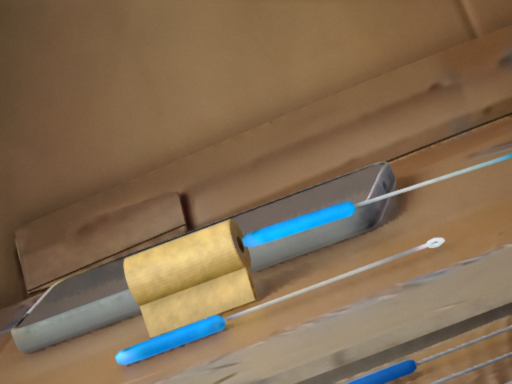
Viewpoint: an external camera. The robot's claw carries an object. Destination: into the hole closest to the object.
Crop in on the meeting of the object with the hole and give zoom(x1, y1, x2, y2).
zoom(220, 170, 320, 270)
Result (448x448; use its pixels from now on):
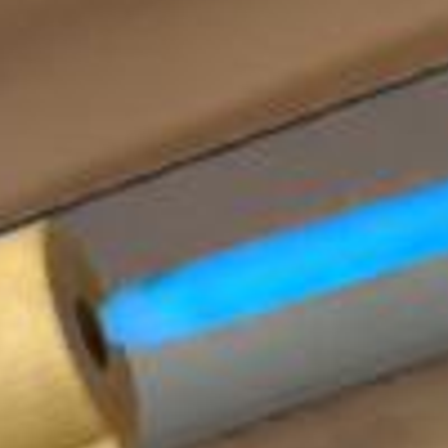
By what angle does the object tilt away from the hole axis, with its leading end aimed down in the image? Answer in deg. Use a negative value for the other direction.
-2.5
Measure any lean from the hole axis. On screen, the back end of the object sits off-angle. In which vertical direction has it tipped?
Down
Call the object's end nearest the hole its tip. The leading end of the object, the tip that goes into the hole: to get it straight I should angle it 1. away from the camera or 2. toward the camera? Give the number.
1
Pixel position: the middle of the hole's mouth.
[91, 333]
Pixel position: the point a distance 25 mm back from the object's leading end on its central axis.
[379, 236]
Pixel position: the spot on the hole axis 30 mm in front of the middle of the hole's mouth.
[414, 214]
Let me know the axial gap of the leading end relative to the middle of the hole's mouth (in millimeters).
1 mm
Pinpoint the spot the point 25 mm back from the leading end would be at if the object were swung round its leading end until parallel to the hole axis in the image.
[371, 226]
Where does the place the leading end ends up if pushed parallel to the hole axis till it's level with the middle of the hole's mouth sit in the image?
[94, 327]
